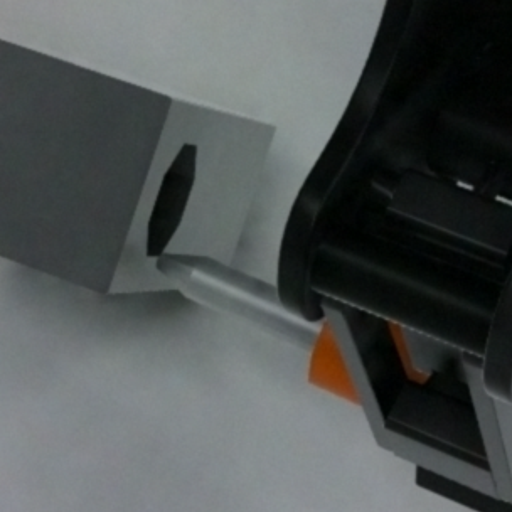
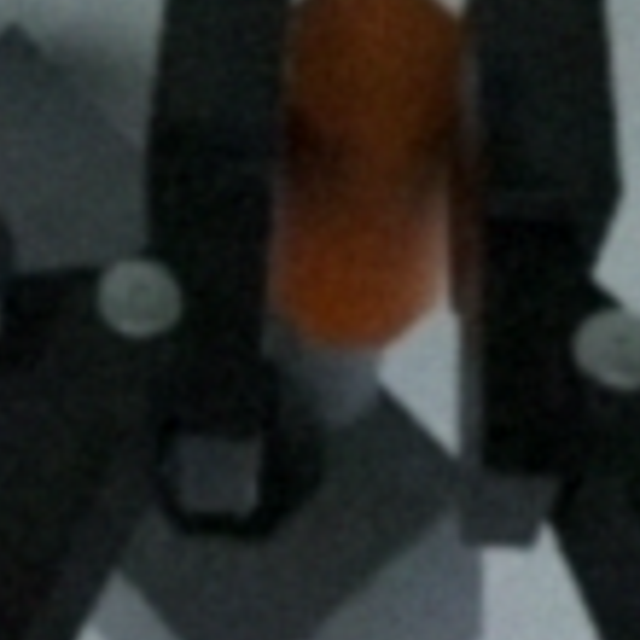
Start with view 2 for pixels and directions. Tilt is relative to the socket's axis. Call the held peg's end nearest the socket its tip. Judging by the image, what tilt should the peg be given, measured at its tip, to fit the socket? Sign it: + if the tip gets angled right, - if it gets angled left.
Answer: 5.0°
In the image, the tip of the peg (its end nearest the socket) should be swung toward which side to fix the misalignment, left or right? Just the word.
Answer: right
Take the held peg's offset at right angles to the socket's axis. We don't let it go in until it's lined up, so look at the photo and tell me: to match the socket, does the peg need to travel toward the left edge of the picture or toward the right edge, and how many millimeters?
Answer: Toward the left edge, 9 mm
